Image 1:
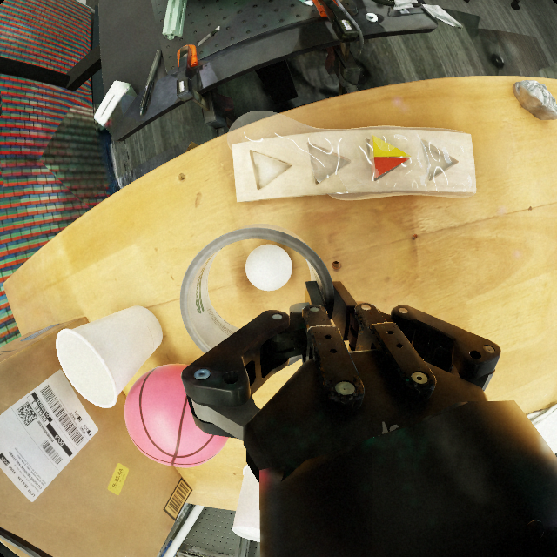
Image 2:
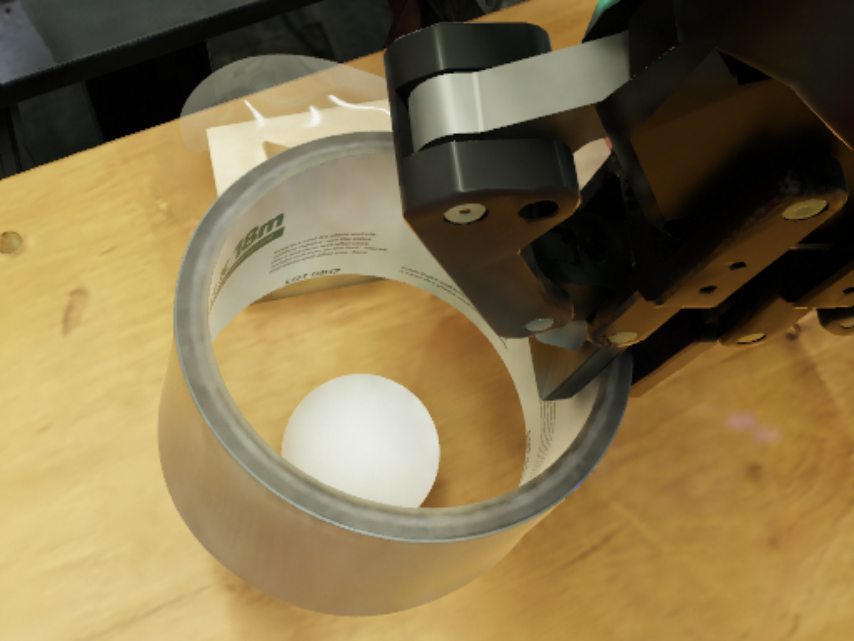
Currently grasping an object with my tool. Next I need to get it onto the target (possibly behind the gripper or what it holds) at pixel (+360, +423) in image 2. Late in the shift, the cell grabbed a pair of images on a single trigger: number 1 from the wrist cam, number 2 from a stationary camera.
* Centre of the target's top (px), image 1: (263, 273)
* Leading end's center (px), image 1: (258, 283)
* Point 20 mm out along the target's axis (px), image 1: (256, 279)
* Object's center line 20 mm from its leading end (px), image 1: (256, 291)
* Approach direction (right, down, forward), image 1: [0.19, -0.26, 0.95]
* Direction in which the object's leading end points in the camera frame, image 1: [-0.02, -0.24, 0.97]
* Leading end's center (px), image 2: (359, 418)
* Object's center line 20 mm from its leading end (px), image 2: (377, 378)
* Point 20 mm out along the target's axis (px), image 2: (359, 389)
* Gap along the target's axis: 14.3 mm
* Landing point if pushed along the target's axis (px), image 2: (359, 441)
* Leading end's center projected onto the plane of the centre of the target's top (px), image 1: (262, 278)

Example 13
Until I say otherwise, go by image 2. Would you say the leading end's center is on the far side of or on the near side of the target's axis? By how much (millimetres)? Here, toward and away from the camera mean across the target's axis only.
4.6 mm to the near side

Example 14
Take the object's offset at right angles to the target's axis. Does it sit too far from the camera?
No.

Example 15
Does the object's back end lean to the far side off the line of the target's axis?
Yes

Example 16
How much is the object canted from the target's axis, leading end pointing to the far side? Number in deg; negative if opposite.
-3

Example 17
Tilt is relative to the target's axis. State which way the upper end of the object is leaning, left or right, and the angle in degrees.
Right, 12 degrees

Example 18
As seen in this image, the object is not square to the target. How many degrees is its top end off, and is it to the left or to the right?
12 degrees, to the right

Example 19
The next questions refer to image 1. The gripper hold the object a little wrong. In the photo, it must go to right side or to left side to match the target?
Right side

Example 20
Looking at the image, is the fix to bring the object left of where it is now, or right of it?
The fix is to bring it right.
